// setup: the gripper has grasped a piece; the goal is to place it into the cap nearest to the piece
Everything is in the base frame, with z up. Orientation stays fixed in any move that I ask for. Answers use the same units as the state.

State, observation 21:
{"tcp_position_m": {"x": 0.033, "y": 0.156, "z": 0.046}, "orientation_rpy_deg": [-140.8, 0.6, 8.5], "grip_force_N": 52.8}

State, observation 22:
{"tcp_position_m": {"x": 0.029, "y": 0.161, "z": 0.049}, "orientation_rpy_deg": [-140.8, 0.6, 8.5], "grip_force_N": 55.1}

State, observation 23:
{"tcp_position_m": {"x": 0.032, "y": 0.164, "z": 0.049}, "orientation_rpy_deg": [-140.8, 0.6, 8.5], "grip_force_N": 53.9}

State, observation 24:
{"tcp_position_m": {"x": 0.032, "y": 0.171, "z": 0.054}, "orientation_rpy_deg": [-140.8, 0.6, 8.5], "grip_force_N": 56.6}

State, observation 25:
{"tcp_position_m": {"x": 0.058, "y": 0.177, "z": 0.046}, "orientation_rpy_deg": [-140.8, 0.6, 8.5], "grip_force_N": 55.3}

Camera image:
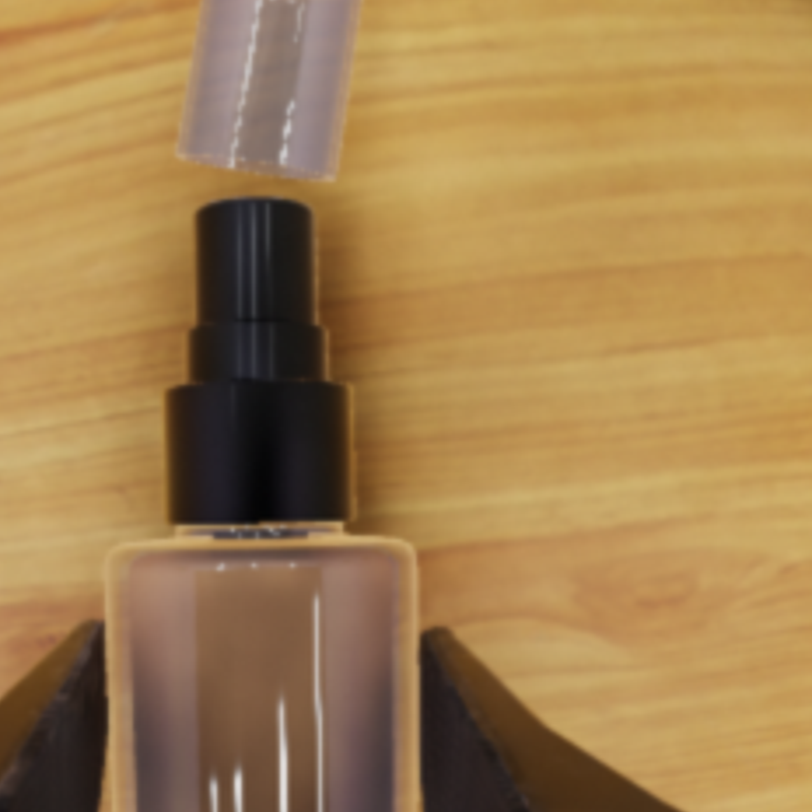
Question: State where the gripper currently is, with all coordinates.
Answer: {"x": 0.058, "y": 0.177, "z": 0.046}
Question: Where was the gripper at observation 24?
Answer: {"x": 0.032, "y": 0.171, "z": 0.054}
